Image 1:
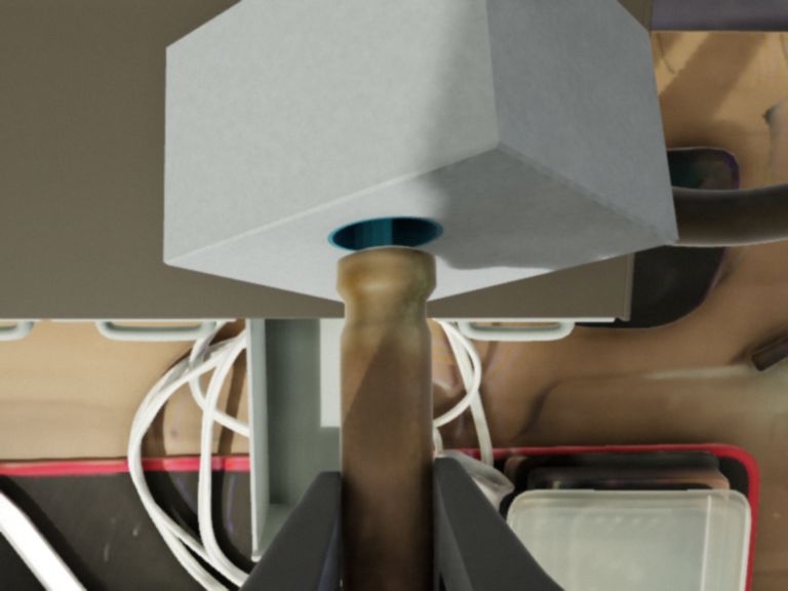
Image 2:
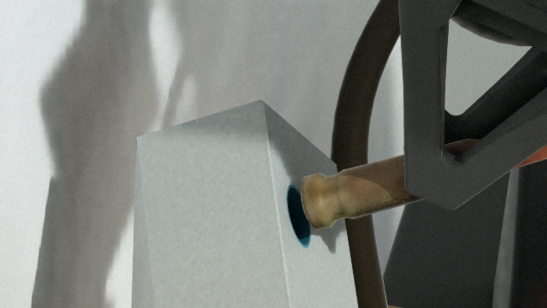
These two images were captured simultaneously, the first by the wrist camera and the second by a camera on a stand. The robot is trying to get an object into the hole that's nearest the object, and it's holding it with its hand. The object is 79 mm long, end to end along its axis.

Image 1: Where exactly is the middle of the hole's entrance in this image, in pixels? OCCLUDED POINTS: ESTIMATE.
(385, 235)
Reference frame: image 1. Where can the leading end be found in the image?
(385, 254)
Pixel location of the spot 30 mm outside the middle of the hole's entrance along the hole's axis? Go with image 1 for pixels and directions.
(396, 437)
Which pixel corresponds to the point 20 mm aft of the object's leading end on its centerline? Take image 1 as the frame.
(391, 392)
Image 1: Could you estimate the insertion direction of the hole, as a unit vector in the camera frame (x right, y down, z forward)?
[-0.05, -0.97, 0.24]
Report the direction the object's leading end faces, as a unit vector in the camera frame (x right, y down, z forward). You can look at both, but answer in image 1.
[-0.04, -0.97, 0.22]
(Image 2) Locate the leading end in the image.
(307, 204)
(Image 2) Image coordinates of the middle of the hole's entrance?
(298, 216)
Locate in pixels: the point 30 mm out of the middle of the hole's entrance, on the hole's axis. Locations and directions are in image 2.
(400, 187)
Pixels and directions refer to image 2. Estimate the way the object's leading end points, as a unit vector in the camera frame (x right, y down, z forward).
[-0.91, 0.25, 0.32]
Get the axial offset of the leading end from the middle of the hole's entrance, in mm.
4
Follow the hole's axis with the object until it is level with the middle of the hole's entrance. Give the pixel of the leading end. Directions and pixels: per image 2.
(294, 207)
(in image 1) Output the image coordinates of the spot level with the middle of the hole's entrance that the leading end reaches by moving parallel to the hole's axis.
(384, 229)
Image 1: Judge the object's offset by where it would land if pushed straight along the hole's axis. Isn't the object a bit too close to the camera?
Yes
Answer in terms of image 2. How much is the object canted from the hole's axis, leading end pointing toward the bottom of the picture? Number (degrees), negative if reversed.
-1
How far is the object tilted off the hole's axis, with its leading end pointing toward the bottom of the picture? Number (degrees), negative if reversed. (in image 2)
-1
